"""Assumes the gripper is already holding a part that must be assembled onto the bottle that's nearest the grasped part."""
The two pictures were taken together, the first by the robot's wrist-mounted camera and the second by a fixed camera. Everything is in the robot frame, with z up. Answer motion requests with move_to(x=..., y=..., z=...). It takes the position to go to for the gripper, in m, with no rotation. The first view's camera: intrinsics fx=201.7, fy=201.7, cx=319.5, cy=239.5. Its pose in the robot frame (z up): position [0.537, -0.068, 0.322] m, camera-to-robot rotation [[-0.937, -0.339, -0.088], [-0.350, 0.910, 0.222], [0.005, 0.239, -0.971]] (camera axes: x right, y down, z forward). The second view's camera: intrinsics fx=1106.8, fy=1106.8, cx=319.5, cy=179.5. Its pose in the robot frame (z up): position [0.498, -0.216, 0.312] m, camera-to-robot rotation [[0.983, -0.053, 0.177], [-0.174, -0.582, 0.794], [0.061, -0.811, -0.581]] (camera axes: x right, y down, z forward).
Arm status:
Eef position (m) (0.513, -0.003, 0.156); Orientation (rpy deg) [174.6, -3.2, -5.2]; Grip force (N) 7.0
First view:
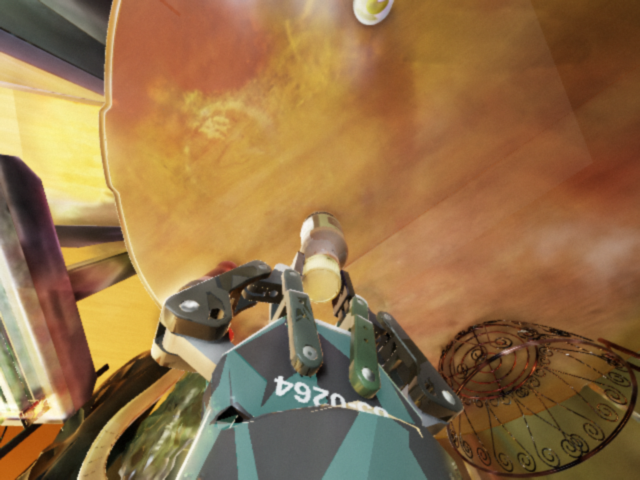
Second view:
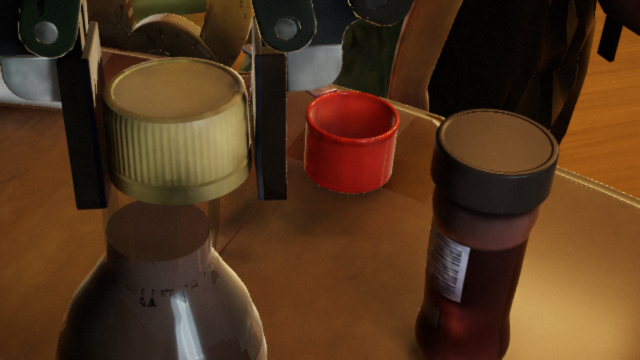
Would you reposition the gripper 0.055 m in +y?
move_to(x=0.513, y=0.052, z=0.156)
